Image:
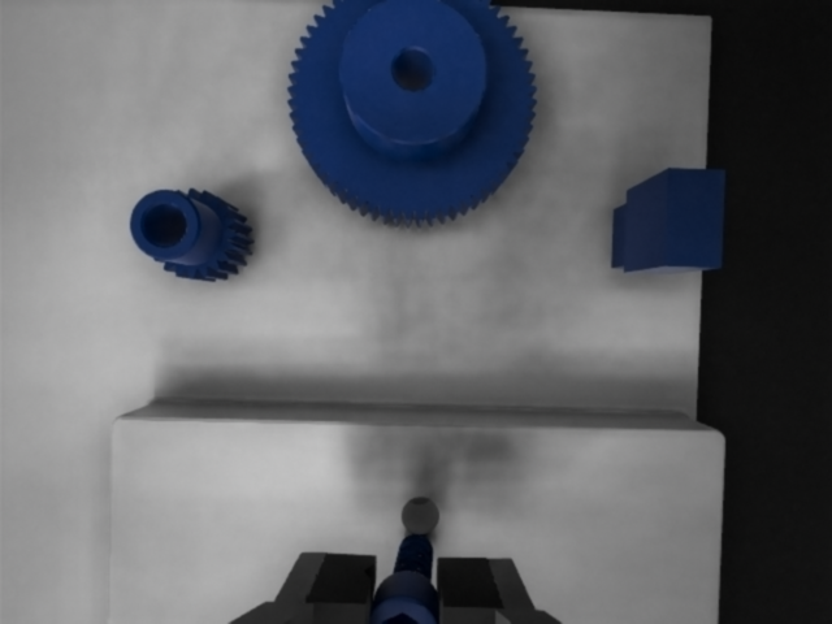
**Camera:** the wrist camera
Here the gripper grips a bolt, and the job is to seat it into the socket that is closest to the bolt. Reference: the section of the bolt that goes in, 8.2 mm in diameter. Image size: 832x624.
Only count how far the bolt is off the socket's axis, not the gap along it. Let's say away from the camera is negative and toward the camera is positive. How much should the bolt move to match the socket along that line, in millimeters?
+7.6 mm
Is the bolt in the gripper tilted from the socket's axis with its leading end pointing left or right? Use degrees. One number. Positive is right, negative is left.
+5.7
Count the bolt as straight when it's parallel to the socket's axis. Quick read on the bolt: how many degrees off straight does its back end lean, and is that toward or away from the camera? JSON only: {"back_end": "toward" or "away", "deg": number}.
{"back_end": "toward", "deg": 6.4}
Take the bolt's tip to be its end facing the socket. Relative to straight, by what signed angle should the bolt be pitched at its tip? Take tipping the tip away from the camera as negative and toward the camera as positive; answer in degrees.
+6.4°
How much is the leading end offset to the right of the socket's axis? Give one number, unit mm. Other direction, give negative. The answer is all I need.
-1.4
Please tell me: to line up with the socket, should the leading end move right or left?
Right
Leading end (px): (416, 550)
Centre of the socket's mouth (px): (420, 515)
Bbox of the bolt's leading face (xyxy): [399, 532, 433, 569]
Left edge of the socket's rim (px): (401, 516)
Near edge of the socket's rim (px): (419, 497)
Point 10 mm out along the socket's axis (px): (422, 540)
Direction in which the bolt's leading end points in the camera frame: [0.08, 0.09, 0.99]
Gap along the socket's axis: 1.4 mm
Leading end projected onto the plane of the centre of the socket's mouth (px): (416, 547)
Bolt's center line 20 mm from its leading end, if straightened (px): (418, 617)
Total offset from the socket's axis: 7.8 mm
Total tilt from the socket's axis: 8.6 degrees
